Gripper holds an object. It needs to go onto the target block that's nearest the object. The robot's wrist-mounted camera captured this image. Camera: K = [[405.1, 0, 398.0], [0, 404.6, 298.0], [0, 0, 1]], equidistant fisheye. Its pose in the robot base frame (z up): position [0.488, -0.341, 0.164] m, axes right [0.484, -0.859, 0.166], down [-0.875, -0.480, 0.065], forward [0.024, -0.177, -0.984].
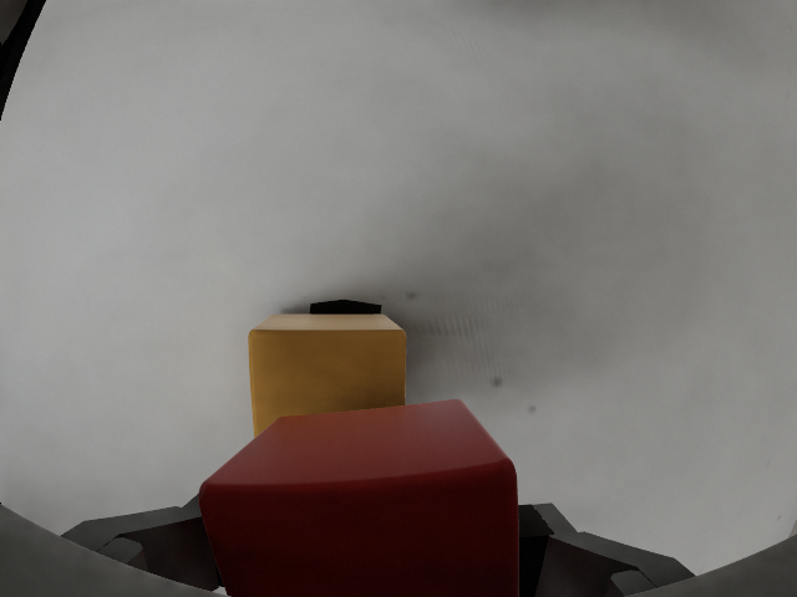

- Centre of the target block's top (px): (328, 408)
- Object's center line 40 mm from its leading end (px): (372, 589)
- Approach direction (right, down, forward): [-0.17, -0.07, 0.98]
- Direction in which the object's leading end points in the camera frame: [-0.01, 0.04, 1.00]
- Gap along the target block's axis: 0.0248 m
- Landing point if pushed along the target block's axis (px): (370, 454)
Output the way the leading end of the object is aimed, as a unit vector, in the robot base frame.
[-0.02, -0.19, -0.98]
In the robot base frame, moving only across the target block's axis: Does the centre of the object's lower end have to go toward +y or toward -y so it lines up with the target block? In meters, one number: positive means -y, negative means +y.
-0.0184
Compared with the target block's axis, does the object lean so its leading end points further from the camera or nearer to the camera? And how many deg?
Further, 7°
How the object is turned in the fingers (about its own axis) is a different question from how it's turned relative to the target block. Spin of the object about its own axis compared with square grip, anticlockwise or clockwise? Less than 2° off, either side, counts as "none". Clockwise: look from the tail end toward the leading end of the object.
Anticlockwise
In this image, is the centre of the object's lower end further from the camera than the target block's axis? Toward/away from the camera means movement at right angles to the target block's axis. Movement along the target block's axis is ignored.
Yes
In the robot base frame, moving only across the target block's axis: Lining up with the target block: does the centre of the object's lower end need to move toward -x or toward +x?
+x
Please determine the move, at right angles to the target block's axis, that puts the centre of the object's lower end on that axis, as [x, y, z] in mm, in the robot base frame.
[7.9, 18.4, 0.0]
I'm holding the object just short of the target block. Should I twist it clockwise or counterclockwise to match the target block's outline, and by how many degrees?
Clockwise, 7 degrees.
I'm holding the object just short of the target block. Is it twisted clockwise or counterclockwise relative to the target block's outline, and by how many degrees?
Counterclockwise, 7 degrees.
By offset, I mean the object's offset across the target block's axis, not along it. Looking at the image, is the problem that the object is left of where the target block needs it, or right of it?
It's right of it.
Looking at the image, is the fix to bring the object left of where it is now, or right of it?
The fix is to bring it left.
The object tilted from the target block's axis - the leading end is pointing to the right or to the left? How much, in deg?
Right, 8°
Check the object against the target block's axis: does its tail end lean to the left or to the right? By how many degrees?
Left, 8°
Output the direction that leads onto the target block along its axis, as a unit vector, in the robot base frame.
[0.00, 0.00, -1.00]
